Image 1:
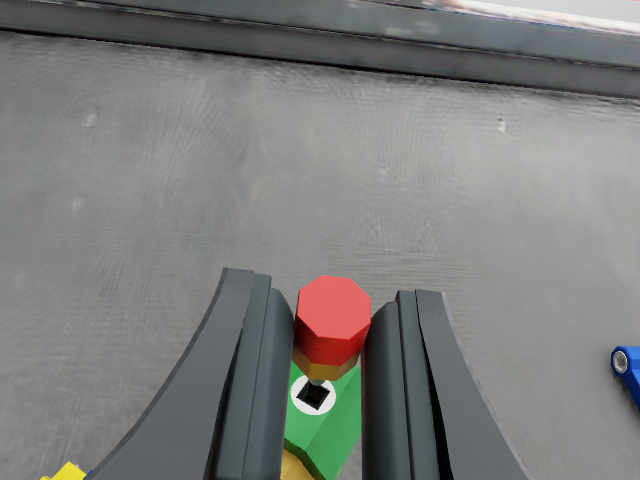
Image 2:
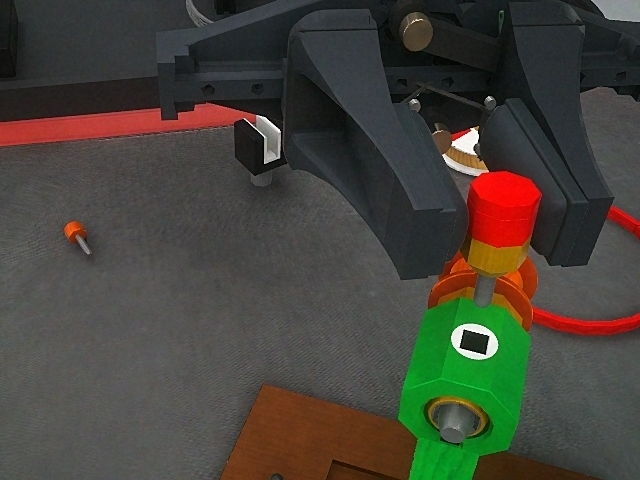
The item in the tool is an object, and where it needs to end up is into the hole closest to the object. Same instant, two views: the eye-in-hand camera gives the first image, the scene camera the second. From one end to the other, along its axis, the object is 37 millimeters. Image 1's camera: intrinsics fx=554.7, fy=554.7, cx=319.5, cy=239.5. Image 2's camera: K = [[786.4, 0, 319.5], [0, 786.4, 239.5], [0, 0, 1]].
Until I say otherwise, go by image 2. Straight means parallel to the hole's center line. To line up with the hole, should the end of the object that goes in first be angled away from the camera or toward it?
away
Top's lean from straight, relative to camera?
7° away from the camera.
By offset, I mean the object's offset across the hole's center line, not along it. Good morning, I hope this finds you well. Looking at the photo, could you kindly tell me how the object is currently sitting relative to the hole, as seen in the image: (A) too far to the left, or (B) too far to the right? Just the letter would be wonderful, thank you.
A
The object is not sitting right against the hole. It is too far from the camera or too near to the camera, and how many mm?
Too far from the camera, by 2.8 mm.
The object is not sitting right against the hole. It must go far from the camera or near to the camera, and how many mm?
Near to the camera, by 2.8 mm.
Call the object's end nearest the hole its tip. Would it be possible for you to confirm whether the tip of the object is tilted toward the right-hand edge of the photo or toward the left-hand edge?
It is tilted toward the right-hand edge.
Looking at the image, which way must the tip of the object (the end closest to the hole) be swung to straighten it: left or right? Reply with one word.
left
